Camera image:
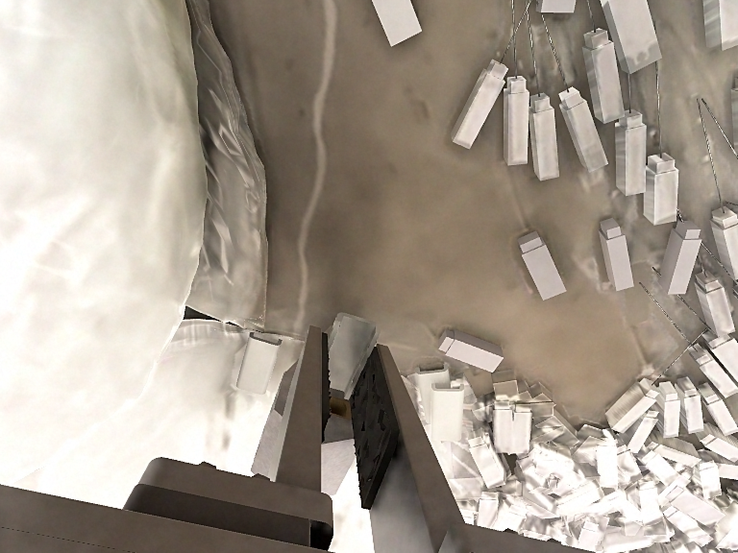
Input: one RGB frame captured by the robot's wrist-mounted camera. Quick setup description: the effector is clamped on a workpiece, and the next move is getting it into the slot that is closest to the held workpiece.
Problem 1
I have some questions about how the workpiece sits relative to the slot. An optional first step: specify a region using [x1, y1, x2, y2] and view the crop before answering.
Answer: [260, 290, 440, 470]
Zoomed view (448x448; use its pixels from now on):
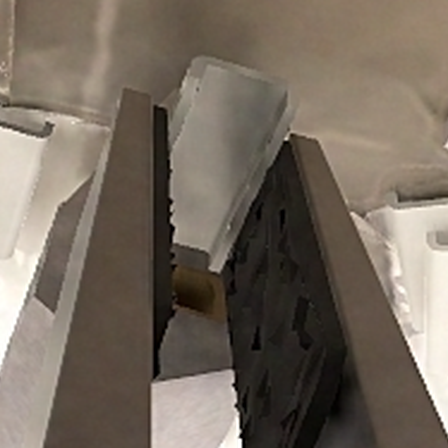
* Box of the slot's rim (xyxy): [97, 250, 214, 315]

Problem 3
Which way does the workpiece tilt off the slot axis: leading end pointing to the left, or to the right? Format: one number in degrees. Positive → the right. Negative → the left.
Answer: 0

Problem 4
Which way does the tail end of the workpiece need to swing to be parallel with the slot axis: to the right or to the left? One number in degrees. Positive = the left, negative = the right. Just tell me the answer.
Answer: 0
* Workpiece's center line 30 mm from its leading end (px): [241, 88]

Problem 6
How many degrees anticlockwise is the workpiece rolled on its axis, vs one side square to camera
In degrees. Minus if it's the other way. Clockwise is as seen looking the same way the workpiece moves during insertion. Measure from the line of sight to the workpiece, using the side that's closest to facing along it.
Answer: 12
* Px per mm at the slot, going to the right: 7.4
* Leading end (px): [171, 246]

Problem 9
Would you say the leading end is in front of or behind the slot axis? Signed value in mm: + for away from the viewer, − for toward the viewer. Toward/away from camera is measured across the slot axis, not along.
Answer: 4.0

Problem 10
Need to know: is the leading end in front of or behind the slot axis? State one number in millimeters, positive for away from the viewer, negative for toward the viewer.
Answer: 4.0
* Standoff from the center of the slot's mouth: 2.8 mm
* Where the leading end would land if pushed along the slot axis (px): [165, 260]
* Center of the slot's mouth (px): [158, 280]

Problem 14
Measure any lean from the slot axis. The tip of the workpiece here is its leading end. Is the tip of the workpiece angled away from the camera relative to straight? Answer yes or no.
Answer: yes

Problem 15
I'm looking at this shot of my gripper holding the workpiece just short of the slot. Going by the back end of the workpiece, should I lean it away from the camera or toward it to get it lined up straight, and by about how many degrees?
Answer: Away from the camera, 2°
